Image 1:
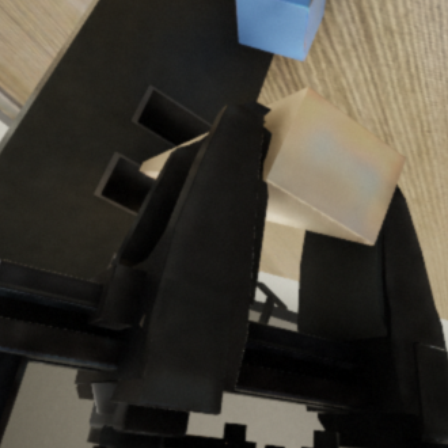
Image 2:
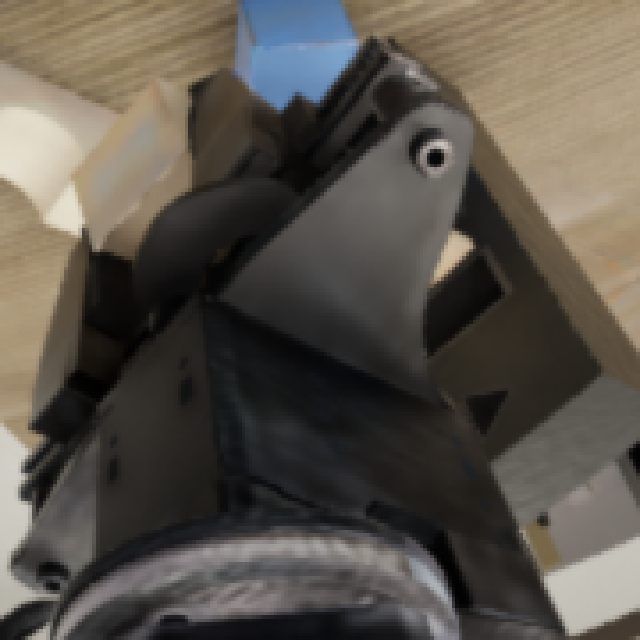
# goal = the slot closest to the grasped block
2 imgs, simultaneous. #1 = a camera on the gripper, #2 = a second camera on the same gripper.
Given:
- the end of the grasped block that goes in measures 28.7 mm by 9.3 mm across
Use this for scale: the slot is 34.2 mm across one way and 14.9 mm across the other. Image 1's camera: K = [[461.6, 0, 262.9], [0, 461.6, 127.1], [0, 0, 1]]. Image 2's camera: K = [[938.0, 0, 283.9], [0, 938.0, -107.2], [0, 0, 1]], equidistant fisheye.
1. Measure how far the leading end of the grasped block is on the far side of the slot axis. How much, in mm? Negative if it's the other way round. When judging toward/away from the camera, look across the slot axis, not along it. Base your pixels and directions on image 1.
7

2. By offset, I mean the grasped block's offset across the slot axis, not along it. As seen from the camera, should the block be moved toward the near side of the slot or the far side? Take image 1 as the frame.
near

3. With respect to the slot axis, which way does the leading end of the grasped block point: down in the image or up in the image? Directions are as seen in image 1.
up

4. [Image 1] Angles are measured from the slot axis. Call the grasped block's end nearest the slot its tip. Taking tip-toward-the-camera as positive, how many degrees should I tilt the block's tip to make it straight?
8 degrees

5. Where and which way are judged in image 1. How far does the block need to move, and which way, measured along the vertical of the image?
3 mm toward the bottom

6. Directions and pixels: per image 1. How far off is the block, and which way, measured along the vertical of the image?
3 mm toward the top
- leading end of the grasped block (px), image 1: (175, 184)
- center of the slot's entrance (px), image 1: (152, 197)
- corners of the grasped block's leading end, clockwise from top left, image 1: (143, 161), (210, 197), (206, 207), (138, 171)
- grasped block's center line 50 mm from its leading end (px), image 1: (242, 179)
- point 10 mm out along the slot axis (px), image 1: (165, 194)
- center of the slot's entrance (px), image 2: (440, 318)
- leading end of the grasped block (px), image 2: (432, 281)
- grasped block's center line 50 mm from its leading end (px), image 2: (283, 229)
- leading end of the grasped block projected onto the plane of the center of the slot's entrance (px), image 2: (444, 288)
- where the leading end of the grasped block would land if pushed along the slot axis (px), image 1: (169, 186)

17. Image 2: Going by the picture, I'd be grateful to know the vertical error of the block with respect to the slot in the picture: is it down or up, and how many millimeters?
Up, 7 mm

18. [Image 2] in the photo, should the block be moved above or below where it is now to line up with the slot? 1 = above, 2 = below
2
